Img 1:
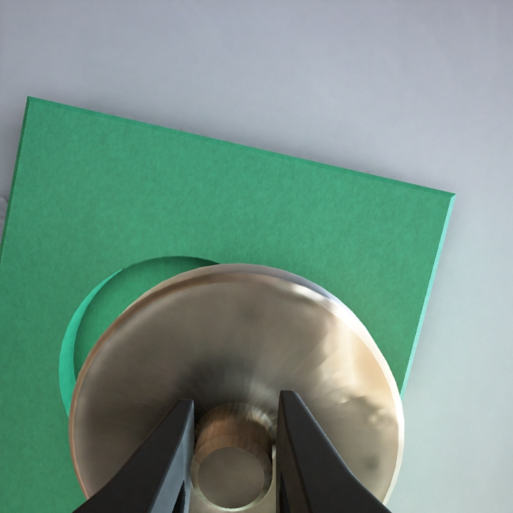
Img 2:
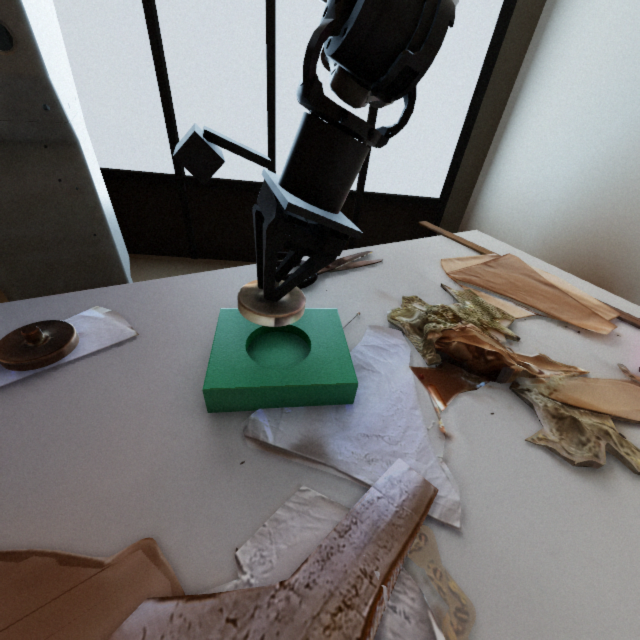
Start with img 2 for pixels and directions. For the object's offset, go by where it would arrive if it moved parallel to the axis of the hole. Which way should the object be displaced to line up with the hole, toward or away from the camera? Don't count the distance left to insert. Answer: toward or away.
toward
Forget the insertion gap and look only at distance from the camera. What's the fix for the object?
Move it toward the camera.
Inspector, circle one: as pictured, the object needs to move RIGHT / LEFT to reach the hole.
Right
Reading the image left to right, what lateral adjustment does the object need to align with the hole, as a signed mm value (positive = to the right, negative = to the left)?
+7.5 mm
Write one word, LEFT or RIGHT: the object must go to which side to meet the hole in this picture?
RIGHT
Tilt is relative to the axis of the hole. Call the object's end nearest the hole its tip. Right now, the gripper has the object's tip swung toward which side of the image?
Left
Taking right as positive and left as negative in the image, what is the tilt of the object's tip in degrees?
-4°
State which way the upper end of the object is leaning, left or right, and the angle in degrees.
Right, 4 degrees
